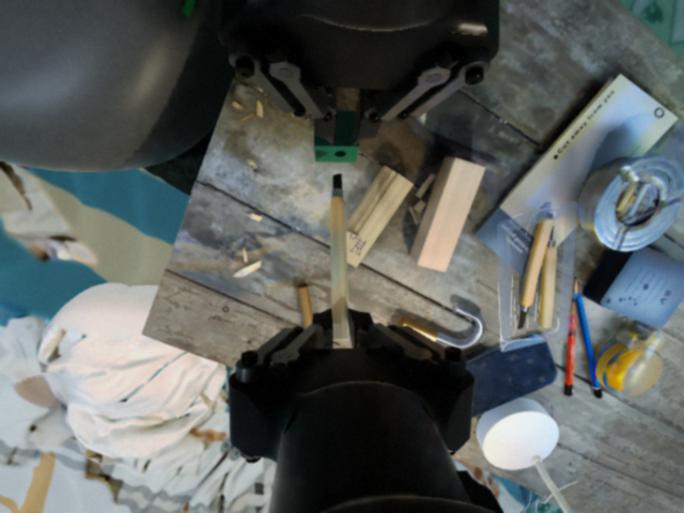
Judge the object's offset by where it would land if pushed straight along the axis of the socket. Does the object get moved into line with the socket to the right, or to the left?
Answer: right
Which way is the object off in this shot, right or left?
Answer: It's off to the left.
